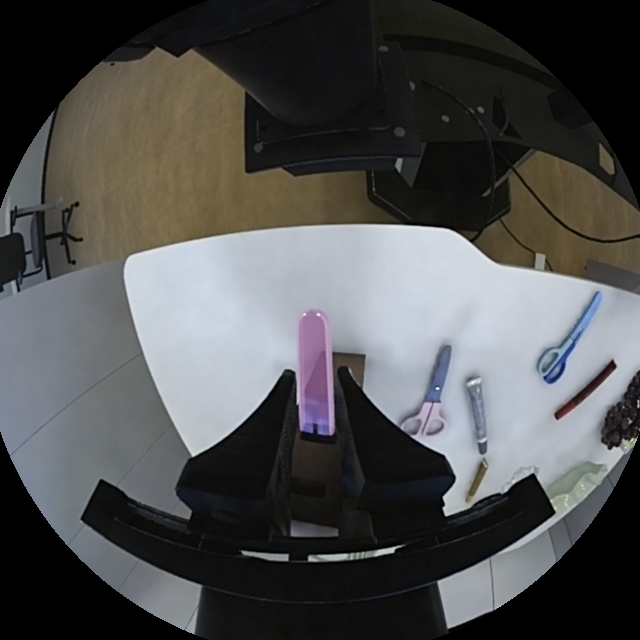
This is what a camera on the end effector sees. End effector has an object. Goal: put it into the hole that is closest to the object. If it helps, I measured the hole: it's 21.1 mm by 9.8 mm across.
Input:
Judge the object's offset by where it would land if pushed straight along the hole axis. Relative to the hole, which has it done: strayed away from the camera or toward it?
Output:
away
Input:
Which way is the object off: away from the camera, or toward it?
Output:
away
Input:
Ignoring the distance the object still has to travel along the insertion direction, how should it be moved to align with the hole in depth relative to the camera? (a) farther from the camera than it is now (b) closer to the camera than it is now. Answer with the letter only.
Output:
b
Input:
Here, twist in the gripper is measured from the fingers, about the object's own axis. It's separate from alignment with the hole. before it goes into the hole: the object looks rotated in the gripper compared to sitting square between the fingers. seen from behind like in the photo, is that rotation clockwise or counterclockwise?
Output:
clockwise
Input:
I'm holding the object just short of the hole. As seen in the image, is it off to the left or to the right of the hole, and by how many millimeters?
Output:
To the left, 0.9 mm
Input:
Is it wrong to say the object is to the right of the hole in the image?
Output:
Yes
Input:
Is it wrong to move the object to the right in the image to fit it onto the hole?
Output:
No
